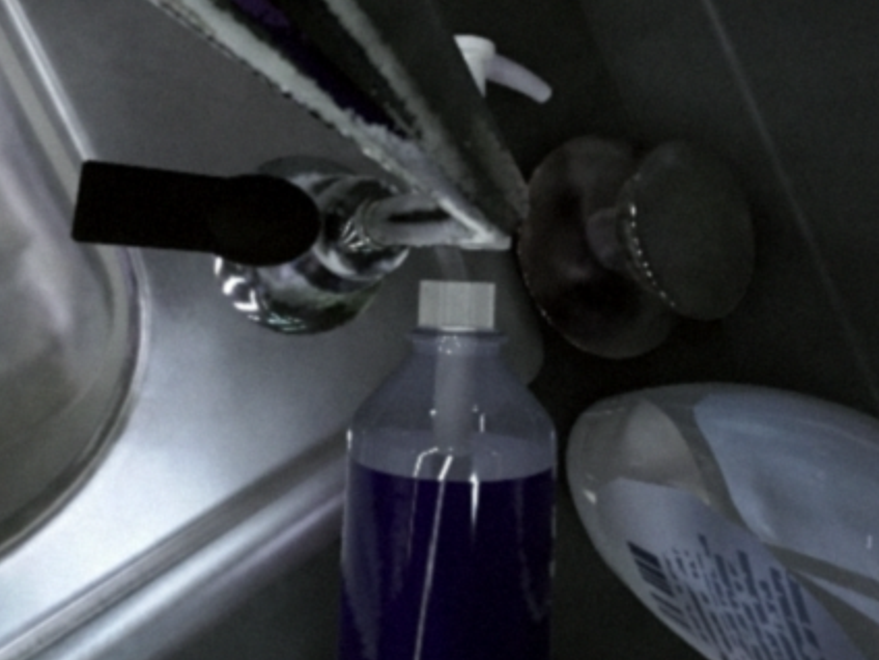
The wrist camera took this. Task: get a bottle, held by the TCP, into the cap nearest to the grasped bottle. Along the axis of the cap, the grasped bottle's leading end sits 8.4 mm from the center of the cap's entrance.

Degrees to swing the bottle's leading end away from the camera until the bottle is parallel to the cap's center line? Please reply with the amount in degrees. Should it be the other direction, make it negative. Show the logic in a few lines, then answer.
If it were straight, the bottle would be seen about 91° from end-on
It's seen about 90° from end-on
Its tail end leans 91 - 90 = 1° nearer to the camera, so its leading end points further from the camera
Answer: -1
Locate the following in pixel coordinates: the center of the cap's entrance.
[459, 247]
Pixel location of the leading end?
[458, 282]
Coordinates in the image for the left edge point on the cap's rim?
[418, 245]
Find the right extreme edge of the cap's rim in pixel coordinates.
[501, 248]
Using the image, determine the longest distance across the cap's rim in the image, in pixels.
83
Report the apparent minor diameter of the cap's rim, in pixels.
3
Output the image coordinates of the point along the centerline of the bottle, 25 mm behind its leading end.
[454, 390]
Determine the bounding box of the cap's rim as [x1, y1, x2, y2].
[418, 244, 501, 249]
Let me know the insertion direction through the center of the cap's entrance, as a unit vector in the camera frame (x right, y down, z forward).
[0.04, -0.99, 0.10]
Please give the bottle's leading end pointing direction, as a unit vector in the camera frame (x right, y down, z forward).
[0.04, -0.99, 0.12]
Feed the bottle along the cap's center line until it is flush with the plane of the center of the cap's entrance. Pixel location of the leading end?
[460, 246]
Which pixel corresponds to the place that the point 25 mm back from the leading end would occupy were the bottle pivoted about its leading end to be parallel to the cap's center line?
[454, 390]
